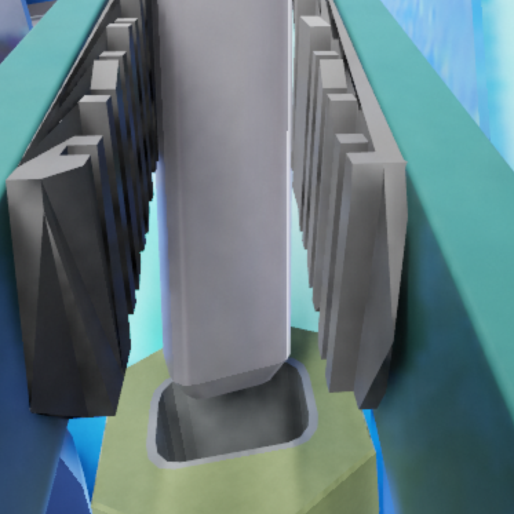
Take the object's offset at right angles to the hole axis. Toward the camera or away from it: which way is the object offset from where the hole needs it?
Away
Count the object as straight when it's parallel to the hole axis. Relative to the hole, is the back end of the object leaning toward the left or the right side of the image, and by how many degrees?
Toward the right side, 6 degrees
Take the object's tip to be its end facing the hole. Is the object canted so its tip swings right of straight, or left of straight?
Left
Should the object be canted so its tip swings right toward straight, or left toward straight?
Right
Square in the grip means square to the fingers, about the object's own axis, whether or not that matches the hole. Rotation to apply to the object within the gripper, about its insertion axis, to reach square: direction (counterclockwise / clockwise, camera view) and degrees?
clockwise, 16°
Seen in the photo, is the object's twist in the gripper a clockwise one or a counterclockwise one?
It's a counterclockwise twist.
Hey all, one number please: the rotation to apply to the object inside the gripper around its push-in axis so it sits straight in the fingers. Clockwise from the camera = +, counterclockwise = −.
16°
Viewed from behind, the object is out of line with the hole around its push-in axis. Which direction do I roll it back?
Clockwise
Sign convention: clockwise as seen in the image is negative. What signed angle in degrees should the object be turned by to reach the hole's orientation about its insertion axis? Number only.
-14
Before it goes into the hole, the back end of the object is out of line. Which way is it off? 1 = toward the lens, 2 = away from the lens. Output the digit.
2
